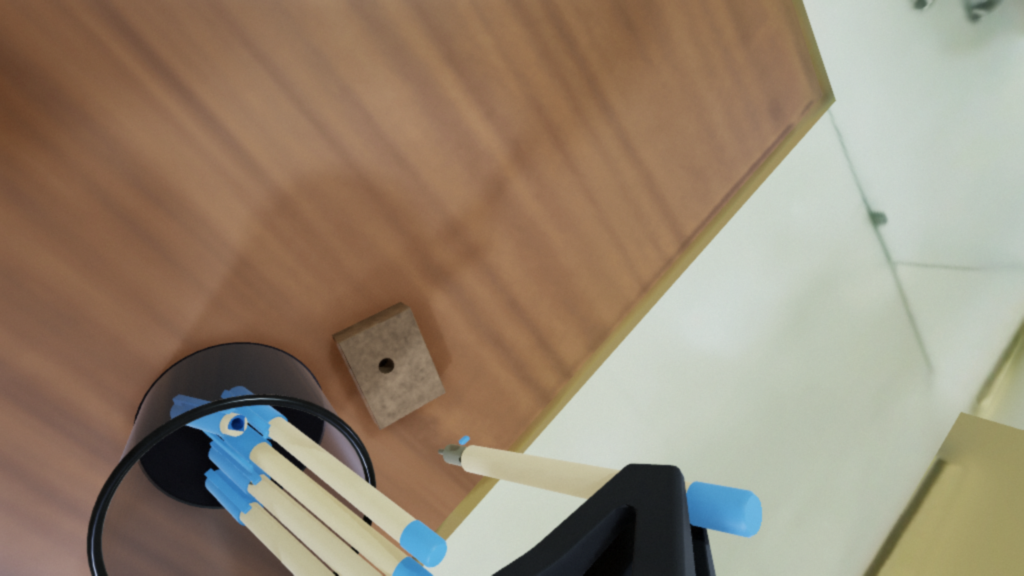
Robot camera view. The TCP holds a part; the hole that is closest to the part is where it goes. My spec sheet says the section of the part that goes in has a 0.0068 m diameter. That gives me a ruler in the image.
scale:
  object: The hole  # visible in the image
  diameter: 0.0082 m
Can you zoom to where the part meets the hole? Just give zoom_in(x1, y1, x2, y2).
zoom_in(280, 300, 520, 540)
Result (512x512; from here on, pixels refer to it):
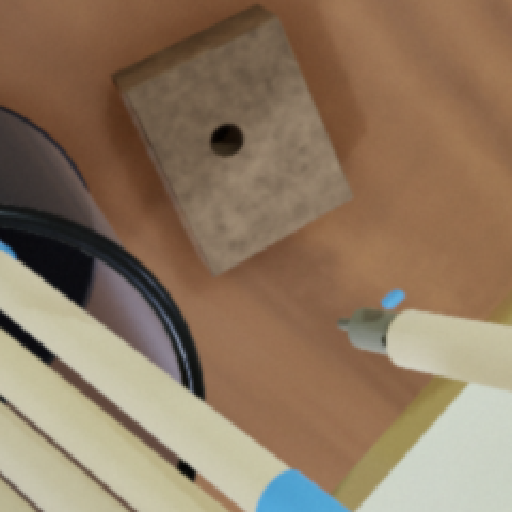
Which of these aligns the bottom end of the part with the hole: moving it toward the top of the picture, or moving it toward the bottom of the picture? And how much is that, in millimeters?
5.4 mm up
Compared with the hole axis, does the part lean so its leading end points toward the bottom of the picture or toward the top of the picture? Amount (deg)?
13° down
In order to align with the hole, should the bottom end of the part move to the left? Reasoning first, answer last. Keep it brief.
Leading end at (339, 322), hole at (227, 140)
Gap along the axis ≈ 91.2 mm
Pushed straight in, it lands at (201, 166)
Its miss has a component of 26.8 px to the left
Scale that way ≈ 4.18 px/mm
Offset = 26.8 / 4.18 = 6.4 mm
Answer: no
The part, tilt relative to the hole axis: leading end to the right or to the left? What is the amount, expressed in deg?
15° left
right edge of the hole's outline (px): (244, 138)
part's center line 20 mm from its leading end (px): (411, 336)
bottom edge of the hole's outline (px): (227, 157)
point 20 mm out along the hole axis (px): (251, 165)
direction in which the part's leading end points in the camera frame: [-0.67, 0.10, 0.73]
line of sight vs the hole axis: 23°
